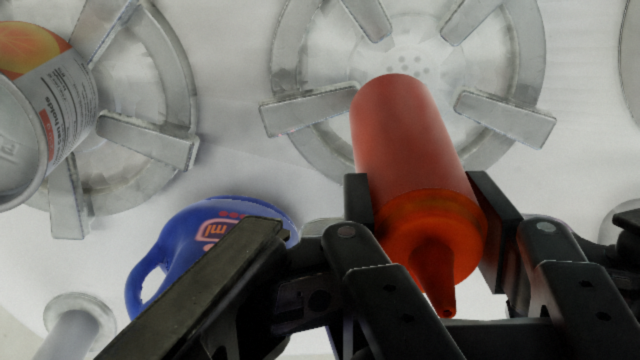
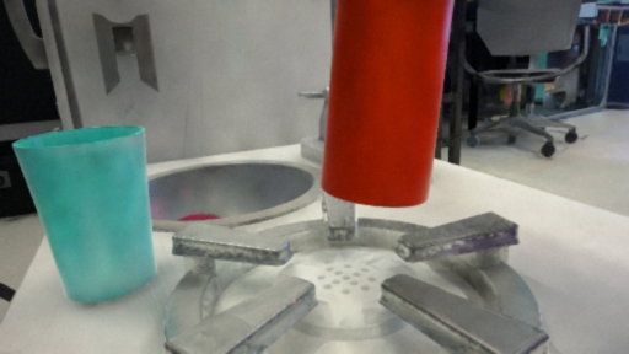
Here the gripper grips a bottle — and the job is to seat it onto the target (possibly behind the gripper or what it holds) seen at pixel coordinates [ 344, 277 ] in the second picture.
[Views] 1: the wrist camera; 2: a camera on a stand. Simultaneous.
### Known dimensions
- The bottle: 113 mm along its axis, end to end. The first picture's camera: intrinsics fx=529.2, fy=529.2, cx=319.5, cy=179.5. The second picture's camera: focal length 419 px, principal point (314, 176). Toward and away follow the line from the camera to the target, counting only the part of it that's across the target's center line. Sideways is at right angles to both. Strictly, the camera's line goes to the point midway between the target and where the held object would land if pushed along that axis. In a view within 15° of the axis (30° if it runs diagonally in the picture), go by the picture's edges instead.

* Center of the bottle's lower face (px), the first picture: (391, 112)
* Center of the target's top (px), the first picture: (407, 76)
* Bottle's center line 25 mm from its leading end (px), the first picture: (399, 140)
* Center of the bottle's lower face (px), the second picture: (373, 192)
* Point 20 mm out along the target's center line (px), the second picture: (343, 228)
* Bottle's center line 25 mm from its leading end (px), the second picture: (381, 117)
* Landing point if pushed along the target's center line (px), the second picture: (374, 287)
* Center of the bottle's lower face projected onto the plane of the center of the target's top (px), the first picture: (383, 91)
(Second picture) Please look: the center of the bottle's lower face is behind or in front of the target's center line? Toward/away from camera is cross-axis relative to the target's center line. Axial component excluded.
In front
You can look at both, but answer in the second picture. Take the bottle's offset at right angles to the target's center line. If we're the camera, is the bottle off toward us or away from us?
toward us
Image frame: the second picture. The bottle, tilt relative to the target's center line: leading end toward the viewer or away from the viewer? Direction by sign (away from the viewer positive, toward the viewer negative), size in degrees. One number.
-4
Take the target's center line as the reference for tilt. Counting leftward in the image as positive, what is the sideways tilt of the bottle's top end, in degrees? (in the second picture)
-7°
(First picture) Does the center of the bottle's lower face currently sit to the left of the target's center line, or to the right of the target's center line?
Left
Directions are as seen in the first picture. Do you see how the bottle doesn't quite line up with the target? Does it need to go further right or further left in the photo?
It needs to go further right.
